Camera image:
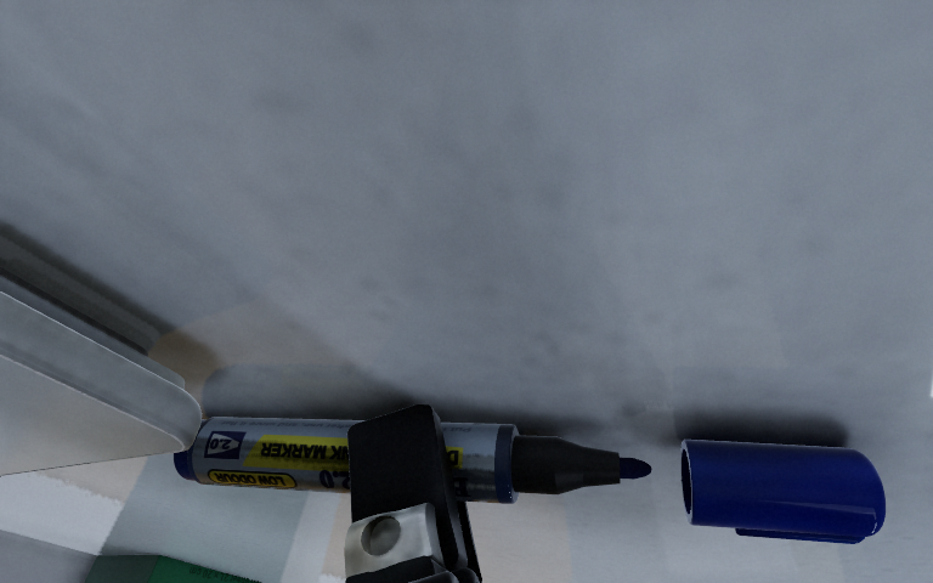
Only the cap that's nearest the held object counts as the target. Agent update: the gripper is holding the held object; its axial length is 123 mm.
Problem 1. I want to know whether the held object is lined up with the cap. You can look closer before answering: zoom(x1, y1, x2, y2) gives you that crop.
zoom(530, 383, 730, 583)
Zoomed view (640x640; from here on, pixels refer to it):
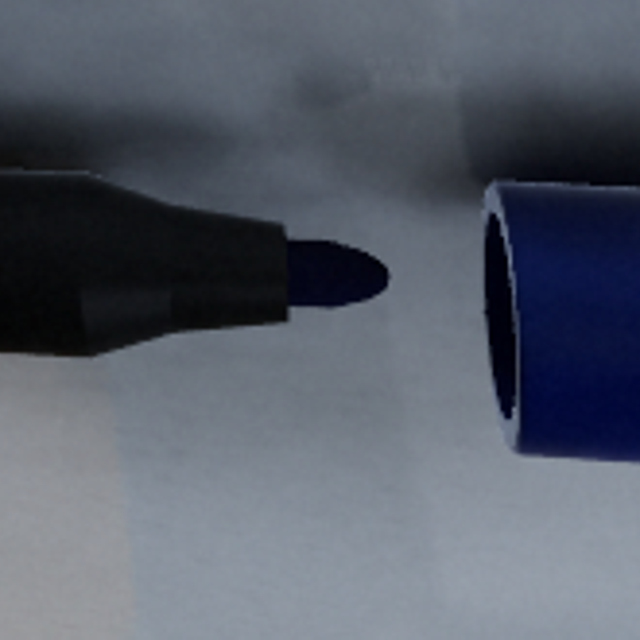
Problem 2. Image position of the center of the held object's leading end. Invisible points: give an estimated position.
(390, 276)
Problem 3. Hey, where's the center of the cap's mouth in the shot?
(499, 314)
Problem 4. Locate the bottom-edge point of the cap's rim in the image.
(507, 421)
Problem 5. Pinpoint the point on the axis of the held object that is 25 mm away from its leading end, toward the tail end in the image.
(34, 261)
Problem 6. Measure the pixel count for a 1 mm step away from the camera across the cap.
2.1
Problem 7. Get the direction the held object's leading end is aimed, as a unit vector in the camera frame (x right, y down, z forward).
[0.97, -0.04, -0.25]
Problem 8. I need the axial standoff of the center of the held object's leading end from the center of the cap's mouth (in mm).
7.0 mm
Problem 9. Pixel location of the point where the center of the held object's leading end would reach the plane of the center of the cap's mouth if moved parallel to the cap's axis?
(497, 282)
